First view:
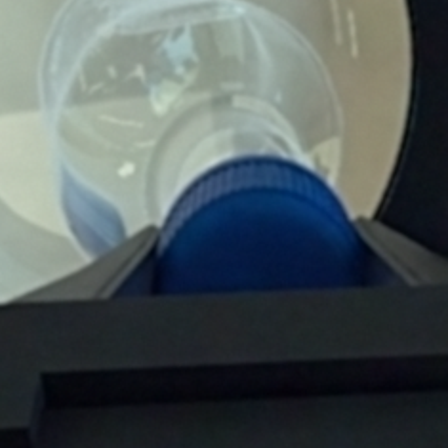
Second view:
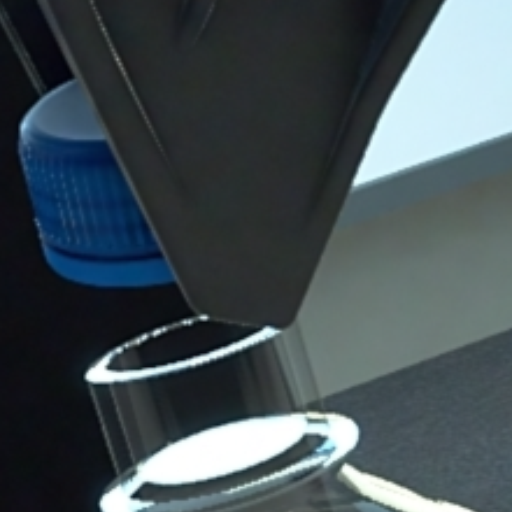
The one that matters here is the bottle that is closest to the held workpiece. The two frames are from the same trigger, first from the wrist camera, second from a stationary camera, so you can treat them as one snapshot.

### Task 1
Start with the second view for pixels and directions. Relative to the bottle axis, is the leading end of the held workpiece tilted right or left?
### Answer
left
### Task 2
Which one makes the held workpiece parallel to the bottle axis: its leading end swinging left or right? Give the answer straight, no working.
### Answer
right
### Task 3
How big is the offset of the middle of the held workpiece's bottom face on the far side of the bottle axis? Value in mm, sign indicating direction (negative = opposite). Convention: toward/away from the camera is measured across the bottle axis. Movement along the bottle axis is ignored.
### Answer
-2.2
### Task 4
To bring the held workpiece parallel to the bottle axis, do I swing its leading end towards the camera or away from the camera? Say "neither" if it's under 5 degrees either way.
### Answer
towards
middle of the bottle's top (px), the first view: (250, 211)
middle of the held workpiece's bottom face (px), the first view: (256, 257)
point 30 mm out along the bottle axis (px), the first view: (304, 284)
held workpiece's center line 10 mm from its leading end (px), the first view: (258, 286)
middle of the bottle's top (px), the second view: (190, 340)
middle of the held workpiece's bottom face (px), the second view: (177, 225)
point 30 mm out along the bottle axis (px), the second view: (118, 100)
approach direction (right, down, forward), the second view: [0.28, 0.93, 0.24]
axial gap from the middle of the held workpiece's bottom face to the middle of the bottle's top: 14.2 mm
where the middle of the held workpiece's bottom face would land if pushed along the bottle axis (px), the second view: (211, 337)
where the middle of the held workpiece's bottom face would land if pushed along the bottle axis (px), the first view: (235, 225)
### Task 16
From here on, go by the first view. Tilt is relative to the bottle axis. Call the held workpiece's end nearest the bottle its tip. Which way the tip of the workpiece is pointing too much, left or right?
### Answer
It points too much to the right.
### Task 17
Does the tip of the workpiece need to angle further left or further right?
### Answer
Further left
